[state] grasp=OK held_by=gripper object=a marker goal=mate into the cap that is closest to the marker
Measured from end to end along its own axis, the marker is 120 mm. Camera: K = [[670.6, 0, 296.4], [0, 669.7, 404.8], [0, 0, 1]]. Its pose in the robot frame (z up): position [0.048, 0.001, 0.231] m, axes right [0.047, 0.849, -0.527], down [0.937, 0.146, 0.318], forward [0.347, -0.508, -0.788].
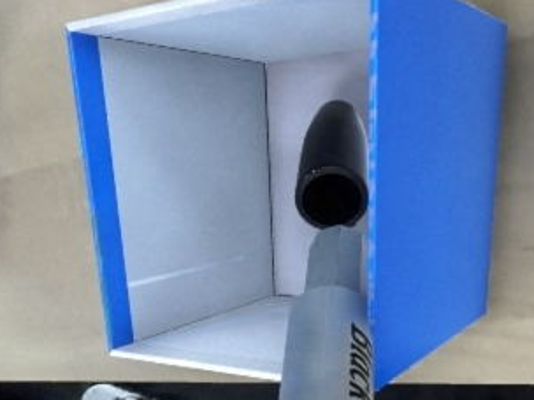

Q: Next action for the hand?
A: Shift the marker 3.0 mm to the left. Then guide it straight in.

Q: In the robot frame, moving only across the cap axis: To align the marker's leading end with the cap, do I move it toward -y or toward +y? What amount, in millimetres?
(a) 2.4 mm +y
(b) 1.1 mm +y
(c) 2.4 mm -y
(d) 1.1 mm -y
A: c

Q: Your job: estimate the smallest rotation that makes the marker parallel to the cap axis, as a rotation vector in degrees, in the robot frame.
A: [0, 0, 0]

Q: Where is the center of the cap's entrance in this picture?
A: (331, 200)

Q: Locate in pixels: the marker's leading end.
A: (338, 249)

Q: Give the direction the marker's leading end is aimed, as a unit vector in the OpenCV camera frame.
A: [0.08, -0.76, 0.64]

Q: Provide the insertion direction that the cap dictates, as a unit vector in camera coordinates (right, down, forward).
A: [0.08, -0.76, 0.64]

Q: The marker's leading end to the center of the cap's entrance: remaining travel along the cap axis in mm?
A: 22.7 mm

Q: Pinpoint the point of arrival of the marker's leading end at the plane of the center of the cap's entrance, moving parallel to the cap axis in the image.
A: (341, 202)

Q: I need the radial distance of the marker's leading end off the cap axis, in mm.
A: 3.1
